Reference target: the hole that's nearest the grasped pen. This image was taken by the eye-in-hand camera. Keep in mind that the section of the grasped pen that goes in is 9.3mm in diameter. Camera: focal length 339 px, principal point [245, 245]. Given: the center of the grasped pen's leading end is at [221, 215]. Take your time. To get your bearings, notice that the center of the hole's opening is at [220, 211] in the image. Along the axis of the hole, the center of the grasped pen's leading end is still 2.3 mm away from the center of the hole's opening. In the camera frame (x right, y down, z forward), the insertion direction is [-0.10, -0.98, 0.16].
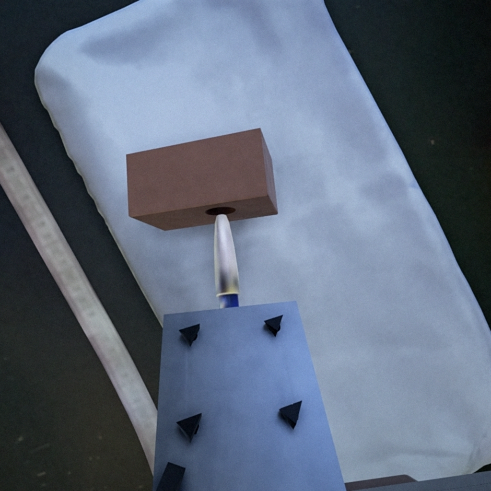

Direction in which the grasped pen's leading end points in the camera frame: [-0.10, -0.95, 0.29]
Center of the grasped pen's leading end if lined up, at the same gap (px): [220, 216]
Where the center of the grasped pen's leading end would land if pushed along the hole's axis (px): [220, 210]
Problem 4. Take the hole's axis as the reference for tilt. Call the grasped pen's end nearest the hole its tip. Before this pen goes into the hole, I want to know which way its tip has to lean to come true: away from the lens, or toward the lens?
Toward the lens
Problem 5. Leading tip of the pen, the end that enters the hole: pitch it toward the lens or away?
Toward the lens
